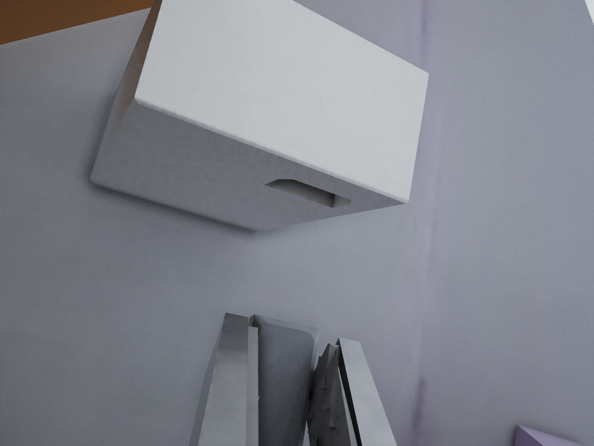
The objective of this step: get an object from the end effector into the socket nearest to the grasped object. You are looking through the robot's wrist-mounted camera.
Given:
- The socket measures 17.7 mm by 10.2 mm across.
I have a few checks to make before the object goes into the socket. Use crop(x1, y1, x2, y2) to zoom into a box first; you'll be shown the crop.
crop(120, 80, 480, 440)
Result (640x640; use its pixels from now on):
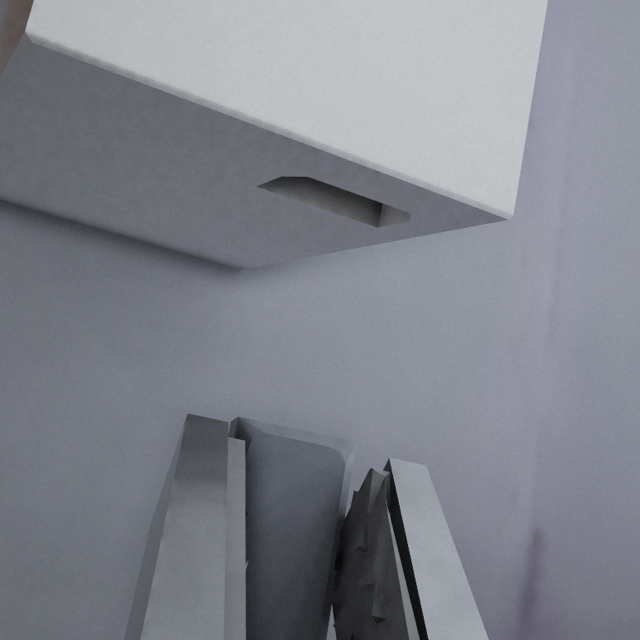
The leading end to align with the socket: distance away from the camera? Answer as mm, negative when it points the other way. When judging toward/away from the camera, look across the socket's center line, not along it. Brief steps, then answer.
Leading end at (295,430), socket at (339,202)
Gap along the axis ≈ 27.2 mm
Pushed straight in, it lands at (340,206)
Its miss has a component of 3.7 px further from the camera
Scale that way ≈ 2.18 px/mm
Offset = 3.7 / 2.18 = 1.7 mm
=> -1.7
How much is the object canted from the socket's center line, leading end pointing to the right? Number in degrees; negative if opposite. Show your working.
Leading end at (295,430)
20 mm back along its center line: (262,616)
If it were straight, that would be at (258,611)
The difference has a component of 4.6 px to the right
At about 9.19 px/mm, that's 4.6 / 9.19 = 0.5 mm
Its back end leans asin(0.5 / 20) = 1° that way, so its leading end points to the left
=> -1
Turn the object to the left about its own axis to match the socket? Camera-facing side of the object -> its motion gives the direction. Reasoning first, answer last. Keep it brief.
Across its leading end, its midline runs from (236,417) to (352,442)
Matched to the socket, that would run from (240,416) to (346,443)
So it's rolled about 14° to the left
=> No
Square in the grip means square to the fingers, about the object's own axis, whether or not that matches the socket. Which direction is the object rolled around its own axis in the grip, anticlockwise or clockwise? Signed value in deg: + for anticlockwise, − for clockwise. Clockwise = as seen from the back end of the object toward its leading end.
1
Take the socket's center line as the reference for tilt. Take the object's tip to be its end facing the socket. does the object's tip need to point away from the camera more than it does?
no
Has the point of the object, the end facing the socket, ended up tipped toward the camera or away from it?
Away from it
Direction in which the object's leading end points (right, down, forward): [0.17, -0.93, 0.34]
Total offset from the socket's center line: 1.7 mm
